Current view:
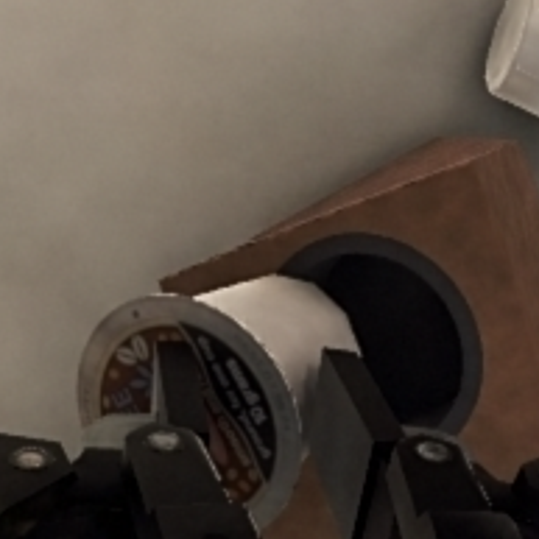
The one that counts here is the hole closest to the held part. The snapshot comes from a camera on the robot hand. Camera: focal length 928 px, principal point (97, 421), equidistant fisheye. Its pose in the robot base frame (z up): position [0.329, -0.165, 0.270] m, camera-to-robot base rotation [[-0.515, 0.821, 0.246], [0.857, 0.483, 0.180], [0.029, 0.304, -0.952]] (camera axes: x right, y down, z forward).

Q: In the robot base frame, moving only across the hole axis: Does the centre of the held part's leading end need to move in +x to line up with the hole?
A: No

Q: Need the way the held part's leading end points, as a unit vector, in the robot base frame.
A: [-0.42, 0.47, -0.77]

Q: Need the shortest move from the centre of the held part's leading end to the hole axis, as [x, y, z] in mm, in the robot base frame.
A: [-8.7, 11.1, 11.3]

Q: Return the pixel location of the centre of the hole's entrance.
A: (364, 354)

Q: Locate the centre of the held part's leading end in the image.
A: (287, 353)

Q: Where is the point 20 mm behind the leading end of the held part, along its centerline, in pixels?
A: (245, 381)

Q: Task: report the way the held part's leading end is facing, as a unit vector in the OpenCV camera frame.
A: [0.60, -0.35, 0.72]

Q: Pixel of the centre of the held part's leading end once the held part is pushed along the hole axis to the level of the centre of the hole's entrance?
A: (292, 350)
